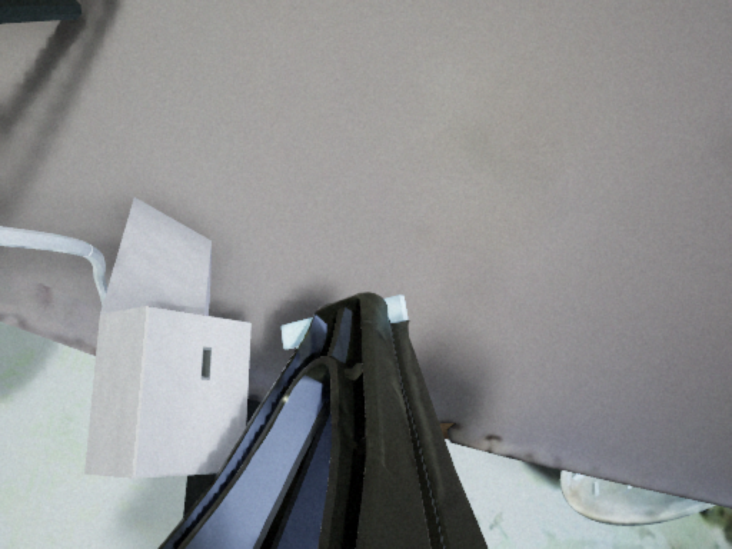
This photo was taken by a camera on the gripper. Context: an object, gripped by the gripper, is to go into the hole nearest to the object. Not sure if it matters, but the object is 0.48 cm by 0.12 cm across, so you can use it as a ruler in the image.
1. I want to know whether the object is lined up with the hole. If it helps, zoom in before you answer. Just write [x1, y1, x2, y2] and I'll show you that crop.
[190, 260, 370, 440]
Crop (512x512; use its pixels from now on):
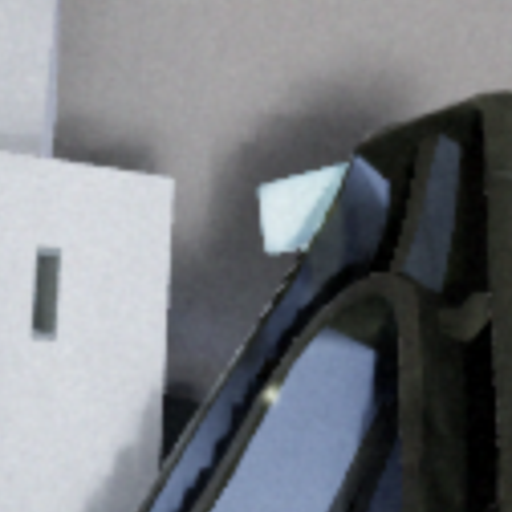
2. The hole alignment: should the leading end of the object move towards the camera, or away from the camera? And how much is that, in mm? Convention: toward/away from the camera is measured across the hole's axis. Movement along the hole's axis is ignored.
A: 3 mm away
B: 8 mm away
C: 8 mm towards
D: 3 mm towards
C
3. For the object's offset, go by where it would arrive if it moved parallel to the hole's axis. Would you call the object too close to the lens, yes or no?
No
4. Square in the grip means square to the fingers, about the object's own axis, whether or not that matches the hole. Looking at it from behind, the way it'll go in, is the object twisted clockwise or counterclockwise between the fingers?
counterclockwise
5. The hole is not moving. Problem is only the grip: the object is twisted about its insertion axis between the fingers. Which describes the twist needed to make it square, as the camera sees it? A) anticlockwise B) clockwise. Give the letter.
B
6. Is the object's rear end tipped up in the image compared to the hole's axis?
Yes
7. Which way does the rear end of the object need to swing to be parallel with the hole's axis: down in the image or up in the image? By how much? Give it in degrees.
Down, 5°
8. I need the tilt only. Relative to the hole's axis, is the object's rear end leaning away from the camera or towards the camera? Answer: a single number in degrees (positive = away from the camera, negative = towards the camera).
-4
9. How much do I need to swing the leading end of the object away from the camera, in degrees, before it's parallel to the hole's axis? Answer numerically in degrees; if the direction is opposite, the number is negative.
-4
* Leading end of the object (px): (267, 219)
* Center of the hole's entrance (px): (46, 293)
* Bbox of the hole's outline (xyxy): [32, 253, 59, 332]
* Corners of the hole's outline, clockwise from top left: (37, 253), (59, 255), (54, 332), (32, 331)
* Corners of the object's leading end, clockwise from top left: (257, 185), (271, 186), (276, 253), (263, 253)
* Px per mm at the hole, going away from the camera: 11.6
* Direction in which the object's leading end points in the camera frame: [-0.72, 0.23, 0.66]
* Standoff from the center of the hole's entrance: 14 mm
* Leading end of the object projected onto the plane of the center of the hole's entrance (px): (135, 234)
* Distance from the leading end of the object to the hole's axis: 9 mm
